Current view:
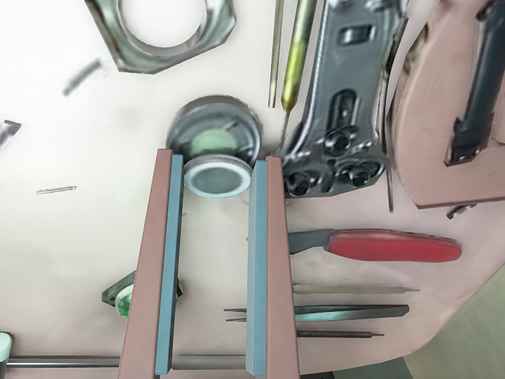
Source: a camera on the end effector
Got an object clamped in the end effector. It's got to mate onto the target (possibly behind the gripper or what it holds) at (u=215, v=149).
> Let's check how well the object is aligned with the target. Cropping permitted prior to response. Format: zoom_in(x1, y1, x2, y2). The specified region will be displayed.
zoom_in(120, 30, 310, 220)
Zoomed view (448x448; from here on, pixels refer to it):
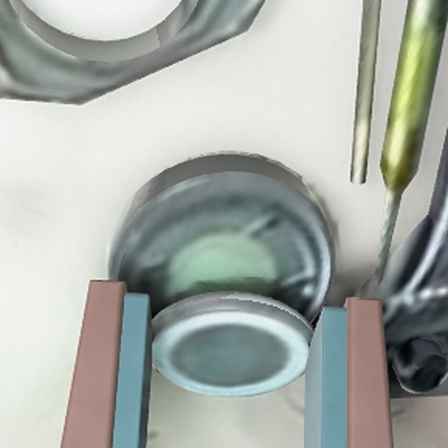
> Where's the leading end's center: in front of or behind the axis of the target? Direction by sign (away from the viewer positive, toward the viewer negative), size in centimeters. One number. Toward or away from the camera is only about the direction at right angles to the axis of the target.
0.6
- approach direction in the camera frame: [-0.22, -0.65, 0.73]
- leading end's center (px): (231, 338)
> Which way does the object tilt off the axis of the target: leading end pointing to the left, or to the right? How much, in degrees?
right, 13°
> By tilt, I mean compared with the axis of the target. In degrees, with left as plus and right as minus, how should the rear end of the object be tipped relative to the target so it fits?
-13°
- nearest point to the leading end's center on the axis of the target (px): (230, 301)
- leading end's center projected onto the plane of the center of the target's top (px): (226, 318)
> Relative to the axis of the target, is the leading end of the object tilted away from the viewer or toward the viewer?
toward
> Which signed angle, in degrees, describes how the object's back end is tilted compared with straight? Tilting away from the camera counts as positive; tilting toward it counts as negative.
+14°
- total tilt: 19°
